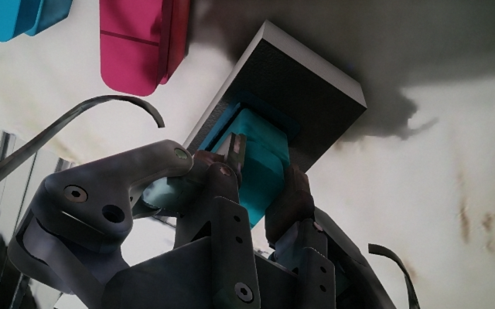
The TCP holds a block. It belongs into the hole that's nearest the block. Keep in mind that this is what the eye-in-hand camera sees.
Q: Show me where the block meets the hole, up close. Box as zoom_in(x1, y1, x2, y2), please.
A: zoom_in(150, 70, 340, 260)
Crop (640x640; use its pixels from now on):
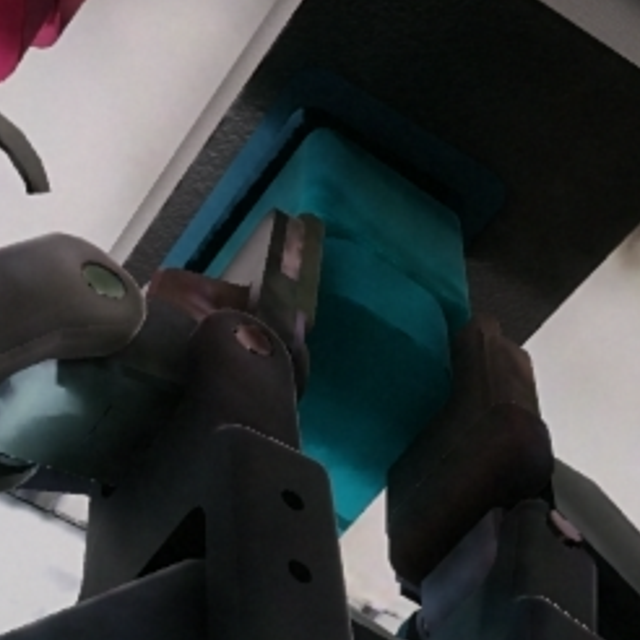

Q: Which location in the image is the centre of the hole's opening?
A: (290, 281)

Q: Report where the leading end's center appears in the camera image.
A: (289, 304)

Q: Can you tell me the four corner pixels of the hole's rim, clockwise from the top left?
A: (304, 97), (477, 204), (279, 435), (123, 350)

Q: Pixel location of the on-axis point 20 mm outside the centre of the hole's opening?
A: (275, 346)

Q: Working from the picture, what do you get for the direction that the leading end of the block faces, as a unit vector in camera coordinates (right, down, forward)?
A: [0.03, -0.43, 0.90]

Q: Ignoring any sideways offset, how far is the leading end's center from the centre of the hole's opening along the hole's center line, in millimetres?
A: 7.0 mm

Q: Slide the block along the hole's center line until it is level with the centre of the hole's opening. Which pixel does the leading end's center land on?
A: (294, 282)

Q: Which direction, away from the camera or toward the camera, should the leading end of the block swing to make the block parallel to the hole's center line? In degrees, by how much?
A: 10° toward

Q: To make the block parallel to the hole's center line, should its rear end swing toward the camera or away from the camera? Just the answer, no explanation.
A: Away

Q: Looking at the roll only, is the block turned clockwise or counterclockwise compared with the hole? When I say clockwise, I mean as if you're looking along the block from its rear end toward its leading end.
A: Clockwise
